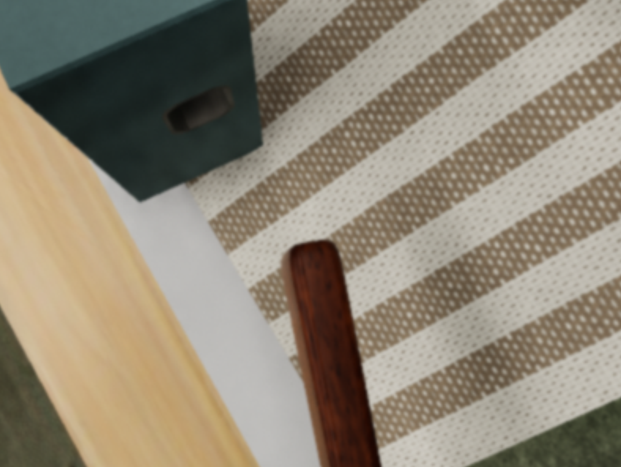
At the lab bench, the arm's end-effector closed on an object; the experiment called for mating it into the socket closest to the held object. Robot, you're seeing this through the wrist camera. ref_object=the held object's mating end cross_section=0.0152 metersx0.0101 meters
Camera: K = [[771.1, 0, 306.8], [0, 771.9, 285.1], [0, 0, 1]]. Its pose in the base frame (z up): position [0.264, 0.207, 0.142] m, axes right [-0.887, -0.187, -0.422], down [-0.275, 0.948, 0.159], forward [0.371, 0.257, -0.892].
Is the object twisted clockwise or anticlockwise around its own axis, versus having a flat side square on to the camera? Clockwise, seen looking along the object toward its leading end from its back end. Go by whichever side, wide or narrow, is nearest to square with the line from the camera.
Clockwise
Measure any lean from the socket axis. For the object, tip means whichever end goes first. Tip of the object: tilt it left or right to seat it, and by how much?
Left by 14°
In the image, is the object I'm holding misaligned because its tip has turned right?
Yes
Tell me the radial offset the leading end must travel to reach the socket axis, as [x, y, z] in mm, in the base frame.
[8.2, 6.7, -2.4]
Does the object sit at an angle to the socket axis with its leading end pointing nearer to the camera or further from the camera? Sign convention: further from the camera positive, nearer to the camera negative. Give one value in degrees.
0
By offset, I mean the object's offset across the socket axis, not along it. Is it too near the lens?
Yes
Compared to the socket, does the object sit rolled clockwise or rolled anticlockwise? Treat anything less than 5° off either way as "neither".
Clockwise
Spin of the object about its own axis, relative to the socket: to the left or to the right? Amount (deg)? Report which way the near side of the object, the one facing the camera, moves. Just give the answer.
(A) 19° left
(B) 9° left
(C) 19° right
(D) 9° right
D
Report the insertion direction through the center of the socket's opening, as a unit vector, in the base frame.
[0.64, -0.77, 0.00]
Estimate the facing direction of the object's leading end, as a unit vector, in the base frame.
[0.45, -0.88, -0.12]
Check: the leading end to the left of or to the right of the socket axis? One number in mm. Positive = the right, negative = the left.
8.3
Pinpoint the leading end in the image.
[306, 241]
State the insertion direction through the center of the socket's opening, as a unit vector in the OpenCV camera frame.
[-0.42, -0.91, 0.04]
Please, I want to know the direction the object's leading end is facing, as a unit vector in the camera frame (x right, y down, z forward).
[-0.19, -0.98, 0.05]
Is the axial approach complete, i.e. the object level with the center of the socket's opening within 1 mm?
No
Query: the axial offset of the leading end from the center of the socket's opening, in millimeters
34.1 mm
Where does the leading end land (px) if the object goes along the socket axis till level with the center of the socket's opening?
[233, 84]
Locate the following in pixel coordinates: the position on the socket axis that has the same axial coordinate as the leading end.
[269, 262]
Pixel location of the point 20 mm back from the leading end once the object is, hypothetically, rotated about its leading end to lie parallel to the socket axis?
[349, 335]
